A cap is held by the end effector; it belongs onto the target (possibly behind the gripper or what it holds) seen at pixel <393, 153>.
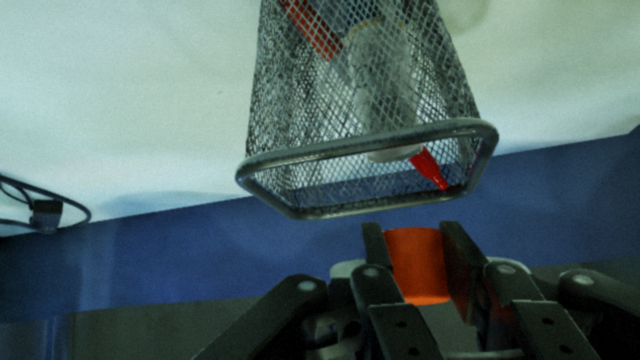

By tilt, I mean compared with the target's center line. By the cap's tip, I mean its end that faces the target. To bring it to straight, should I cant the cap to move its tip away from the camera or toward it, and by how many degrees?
Tip toward the camera, 5.4°
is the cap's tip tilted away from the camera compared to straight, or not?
yes
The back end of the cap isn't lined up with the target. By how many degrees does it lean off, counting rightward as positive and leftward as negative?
-3.3°
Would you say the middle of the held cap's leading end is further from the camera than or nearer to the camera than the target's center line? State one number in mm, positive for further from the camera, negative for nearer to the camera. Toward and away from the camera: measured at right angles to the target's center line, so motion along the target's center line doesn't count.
+3.8
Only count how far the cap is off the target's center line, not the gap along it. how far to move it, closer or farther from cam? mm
closer, 3.8 mm
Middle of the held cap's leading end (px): [406, 235]
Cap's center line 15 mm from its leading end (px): [410, 274]
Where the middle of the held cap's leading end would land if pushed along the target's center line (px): [394, 156]
